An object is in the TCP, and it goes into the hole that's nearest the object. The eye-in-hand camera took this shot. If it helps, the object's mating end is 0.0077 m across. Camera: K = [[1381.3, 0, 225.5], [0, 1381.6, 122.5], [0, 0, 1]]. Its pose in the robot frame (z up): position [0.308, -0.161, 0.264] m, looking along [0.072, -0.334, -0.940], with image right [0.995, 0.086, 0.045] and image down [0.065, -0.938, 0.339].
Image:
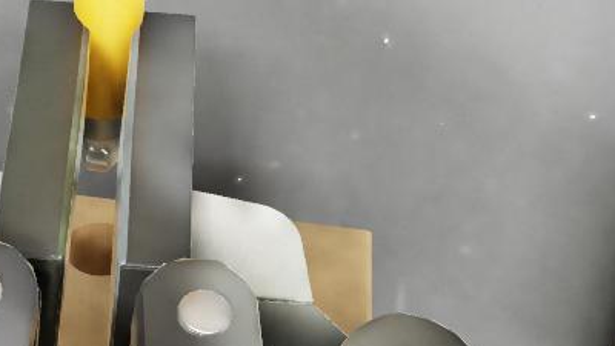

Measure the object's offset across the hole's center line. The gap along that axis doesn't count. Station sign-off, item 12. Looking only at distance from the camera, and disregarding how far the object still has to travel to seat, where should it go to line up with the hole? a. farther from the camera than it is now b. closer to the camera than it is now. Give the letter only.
a
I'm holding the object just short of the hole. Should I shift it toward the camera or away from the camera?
I should shift it away from the camera.
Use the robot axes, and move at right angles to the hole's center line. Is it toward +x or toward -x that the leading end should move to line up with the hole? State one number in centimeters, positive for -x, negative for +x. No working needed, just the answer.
-0.06
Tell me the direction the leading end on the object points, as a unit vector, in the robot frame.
[-0.01, -0.88, -0.47]
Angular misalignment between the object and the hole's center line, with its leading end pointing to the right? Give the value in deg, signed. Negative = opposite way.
-0.5
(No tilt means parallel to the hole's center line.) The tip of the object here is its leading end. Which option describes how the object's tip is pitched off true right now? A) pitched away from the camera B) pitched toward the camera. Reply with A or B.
A
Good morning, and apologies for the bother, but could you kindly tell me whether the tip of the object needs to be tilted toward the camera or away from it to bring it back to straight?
Toward
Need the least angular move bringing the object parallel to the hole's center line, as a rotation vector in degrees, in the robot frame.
[-3, 0, 1]
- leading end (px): x=99, y=160
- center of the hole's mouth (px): x=100, y=248
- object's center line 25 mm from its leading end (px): x=108, y=12
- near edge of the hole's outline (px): x=98, y=276
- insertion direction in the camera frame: [-0.10, 0.71, 0.70]
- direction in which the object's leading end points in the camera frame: [-0.11, 0.67, 0.74]
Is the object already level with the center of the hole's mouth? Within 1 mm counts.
no
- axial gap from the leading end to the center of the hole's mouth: 2.14 cm
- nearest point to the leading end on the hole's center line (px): x=105, y=138
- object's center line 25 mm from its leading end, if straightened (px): x=106, y=4
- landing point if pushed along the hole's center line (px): x=93, y=270
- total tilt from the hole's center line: 3.3°
